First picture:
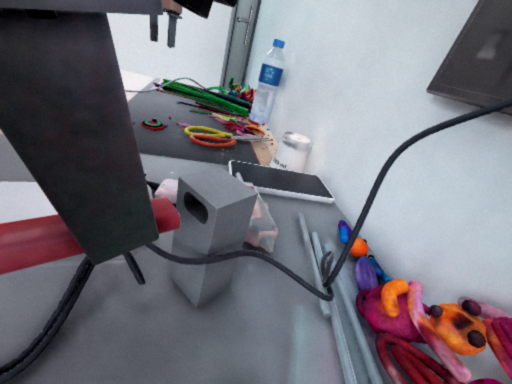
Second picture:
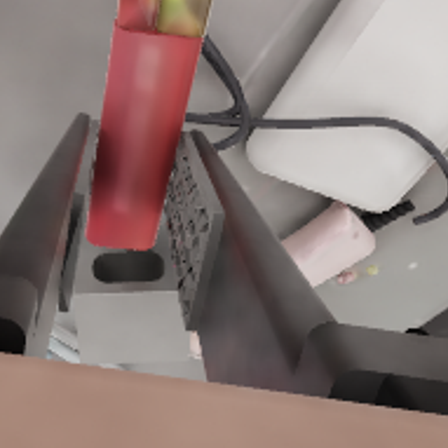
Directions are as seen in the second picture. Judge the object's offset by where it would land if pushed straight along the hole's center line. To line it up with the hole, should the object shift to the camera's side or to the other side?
the other side
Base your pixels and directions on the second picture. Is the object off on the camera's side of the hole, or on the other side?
the camera's side
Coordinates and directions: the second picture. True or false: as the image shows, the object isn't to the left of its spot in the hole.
False
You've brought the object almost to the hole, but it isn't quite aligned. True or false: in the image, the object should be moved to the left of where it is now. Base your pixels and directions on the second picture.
False
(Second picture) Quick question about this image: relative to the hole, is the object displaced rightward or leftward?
It's displaced leftward.
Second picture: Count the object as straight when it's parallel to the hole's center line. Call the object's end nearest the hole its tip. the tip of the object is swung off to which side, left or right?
left
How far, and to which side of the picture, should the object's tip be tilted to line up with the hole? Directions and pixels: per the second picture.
9° to the right
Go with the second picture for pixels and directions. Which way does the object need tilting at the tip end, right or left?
Right
